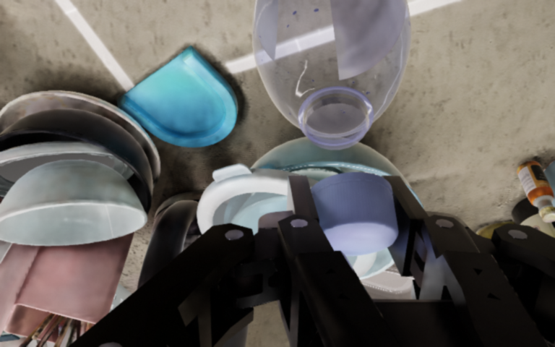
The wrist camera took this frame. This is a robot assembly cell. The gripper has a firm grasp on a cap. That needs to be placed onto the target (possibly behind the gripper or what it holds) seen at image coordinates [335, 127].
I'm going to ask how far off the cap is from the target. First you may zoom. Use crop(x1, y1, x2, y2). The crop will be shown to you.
crop(220, 70, 420, 270)
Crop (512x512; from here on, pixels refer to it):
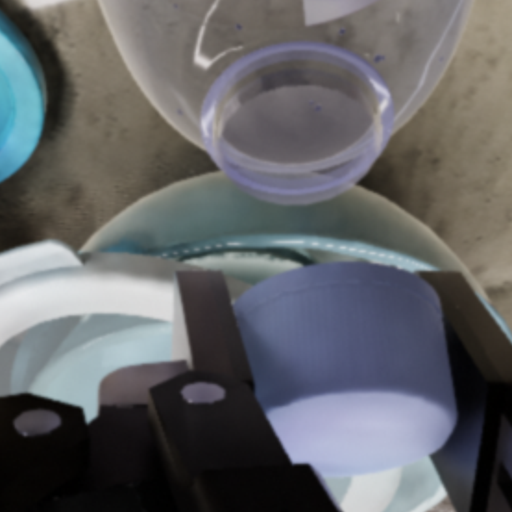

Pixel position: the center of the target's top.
(297, 148)

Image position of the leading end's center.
(331, 317)

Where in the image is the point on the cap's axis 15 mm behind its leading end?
(343, 414)

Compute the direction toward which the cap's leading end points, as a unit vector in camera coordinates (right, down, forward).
[-0.02, -0.85, 0.53]

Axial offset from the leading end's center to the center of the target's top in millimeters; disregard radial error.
30 mm

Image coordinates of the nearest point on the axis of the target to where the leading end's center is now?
(307, 291)

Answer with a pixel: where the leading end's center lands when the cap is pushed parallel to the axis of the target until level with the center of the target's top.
(318, 174)

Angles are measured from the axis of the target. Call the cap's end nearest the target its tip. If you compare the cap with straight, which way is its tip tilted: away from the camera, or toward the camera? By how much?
Toward the camera, 10.7 degrees

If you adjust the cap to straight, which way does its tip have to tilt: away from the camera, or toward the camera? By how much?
Away from the camera, 10.7 degrees

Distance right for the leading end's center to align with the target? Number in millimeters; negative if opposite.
-3

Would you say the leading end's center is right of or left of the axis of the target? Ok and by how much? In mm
right, 3 mm

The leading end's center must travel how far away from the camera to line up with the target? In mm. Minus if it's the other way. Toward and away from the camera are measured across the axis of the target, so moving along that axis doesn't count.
-6

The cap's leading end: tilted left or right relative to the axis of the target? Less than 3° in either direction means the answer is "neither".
neither

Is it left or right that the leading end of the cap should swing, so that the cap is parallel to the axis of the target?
right
